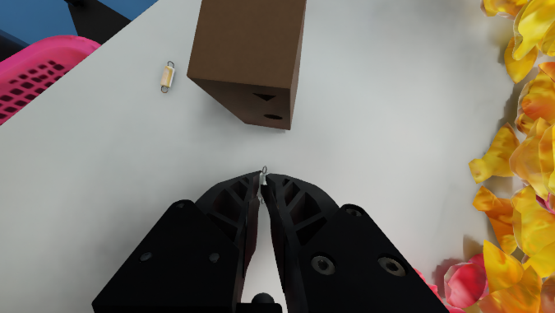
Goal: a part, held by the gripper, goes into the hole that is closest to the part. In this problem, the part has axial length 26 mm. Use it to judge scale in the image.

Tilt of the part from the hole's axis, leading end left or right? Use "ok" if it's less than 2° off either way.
Left
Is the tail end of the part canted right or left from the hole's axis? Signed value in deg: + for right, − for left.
+7
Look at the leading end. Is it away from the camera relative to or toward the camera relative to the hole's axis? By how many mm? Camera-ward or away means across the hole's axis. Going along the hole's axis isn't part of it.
Hard to tell from this view: somewhere between 1.0 mm away and 13.0 mm away. I'd look again from closer, or from another side.
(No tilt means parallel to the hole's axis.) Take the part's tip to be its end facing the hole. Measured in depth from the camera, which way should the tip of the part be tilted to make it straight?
Away from the camera
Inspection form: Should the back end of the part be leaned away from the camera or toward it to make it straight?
The back end should be leaned 13° toward the camera.
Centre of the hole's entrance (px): (273, 117)
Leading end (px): (264, 165)
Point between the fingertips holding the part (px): (263, 183)
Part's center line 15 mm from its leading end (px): (263, 187)
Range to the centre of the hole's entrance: 11.3 cm
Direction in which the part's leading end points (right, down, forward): [0.04, -0.99, -0.16]
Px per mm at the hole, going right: 1.6
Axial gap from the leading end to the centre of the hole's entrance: 30.2 mm
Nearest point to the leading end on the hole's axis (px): (264, 166)
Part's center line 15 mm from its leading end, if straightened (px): (260, 188)
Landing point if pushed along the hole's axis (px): (272, 119)
